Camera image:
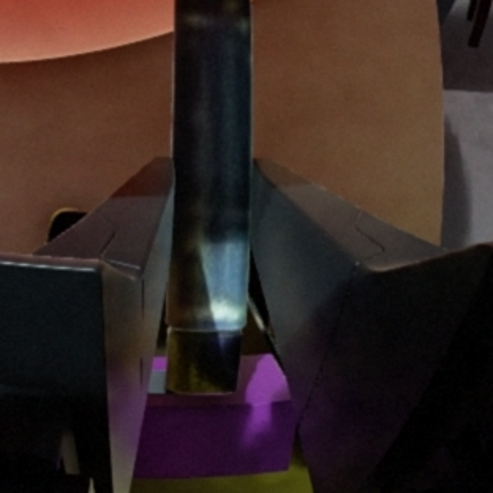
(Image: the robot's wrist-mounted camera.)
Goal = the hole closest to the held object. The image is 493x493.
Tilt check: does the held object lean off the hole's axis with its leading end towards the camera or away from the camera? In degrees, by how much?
Towards, 2.5 degrees

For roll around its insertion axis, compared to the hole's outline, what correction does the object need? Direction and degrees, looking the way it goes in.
Counterclockwise 6.7°

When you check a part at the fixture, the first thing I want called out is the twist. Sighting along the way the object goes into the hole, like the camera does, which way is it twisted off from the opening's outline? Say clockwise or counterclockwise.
clockwise

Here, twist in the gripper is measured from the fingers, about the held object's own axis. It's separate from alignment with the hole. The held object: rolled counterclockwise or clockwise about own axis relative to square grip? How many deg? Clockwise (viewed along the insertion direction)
Clockwise, 5.4 degrees

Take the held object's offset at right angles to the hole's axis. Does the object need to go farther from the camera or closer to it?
Farther from the camera, by 9.9 mm.

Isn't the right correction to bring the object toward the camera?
No
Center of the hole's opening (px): (172, 381)
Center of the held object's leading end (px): (201, 387)
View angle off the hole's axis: 61.6 degrees
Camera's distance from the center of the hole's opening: 13.1 cm
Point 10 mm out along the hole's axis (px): (174, 347)
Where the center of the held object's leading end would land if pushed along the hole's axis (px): (200, 401)
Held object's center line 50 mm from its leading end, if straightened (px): (211, 175)
